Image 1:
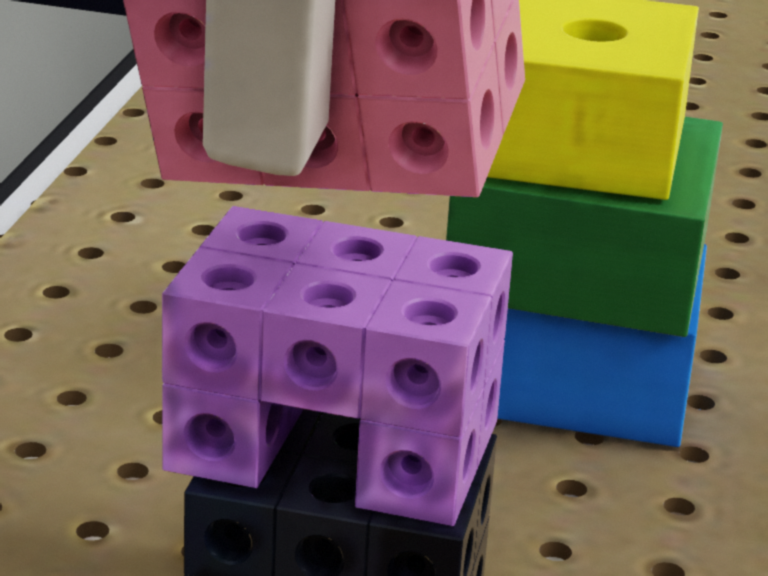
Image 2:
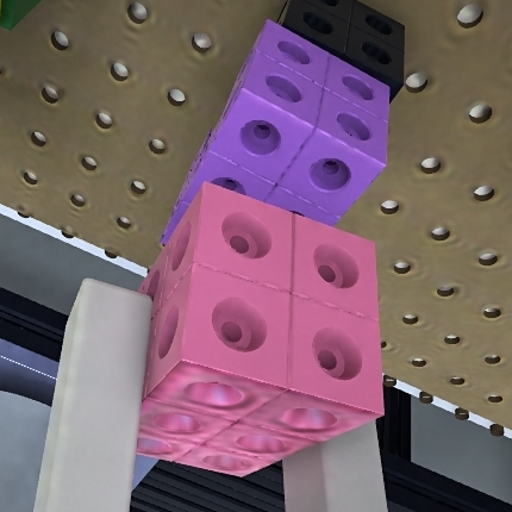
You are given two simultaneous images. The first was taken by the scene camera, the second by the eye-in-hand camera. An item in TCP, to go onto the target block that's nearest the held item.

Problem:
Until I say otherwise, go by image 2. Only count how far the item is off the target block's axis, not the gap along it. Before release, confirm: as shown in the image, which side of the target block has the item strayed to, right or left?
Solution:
Left
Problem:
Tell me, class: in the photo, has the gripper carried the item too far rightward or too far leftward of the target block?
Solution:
It has carried it too far leftward.
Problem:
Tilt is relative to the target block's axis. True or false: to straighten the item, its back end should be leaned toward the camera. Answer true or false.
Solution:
true
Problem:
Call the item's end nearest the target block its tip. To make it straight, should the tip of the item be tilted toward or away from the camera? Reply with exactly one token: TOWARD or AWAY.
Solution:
AWAY
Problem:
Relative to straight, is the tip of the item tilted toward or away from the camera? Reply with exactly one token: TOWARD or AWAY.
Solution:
TOWARD
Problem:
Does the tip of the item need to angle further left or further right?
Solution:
Further right
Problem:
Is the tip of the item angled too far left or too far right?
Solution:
Too far left
